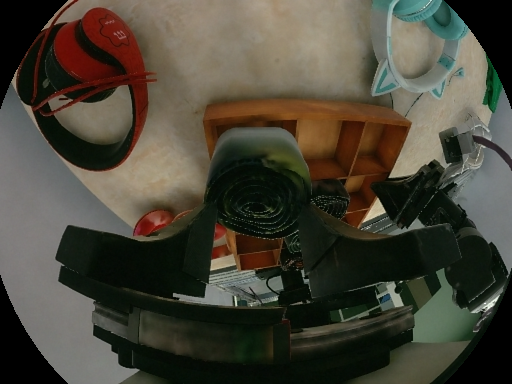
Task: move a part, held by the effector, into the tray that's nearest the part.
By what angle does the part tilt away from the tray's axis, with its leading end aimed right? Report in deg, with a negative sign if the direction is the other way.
8.4
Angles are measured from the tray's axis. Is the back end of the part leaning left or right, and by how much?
Left, 8.4°
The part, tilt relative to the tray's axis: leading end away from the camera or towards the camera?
Away
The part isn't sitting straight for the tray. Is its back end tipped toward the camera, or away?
Toward
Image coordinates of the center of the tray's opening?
(256, 157)
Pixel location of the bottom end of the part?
(256, 163)
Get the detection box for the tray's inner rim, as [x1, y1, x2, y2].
[210, 119, 297, 190]
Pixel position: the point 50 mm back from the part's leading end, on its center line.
(256, 198)
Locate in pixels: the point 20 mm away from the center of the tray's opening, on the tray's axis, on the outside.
(259, 169)
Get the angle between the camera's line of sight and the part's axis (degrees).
33.7°
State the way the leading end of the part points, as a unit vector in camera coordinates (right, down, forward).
[0.01, -0.68, 0.74]
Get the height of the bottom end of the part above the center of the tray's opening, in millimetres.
9 mm
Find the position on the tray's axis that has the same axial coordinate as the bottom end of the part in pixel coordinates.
(257, 162)
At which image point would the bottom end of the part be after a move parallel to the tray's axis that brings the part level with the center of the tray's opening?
(255, 158)
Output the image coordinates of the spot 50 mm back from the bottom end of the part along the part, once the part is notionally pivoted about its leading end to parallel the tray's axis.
(265, 199)
